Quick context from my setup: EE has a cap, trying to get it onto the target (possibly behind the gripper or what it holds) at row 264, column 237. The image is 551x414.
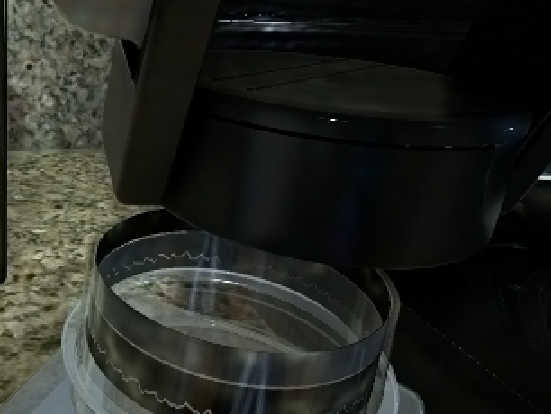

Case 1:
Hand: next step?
Shift the cap 7.8 mm to the left and 11.4 mm toward the viewer. Then guide it straight on.
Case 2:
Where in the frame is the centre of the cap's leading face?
(301, 192)
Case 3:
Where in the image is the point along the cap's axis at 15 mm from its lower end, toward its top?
(320, 104)
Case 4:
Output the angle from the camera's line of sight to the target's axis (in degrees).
62°
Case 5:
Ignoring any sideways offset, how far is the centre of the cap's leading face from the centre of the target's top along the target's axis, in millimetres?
9.9 mm
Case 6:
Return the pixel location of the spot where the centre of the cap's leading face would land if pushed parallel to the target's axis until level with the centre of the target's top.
(290, 244)
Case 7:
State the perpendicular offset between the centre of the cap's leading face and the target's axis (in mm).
13.8 mm
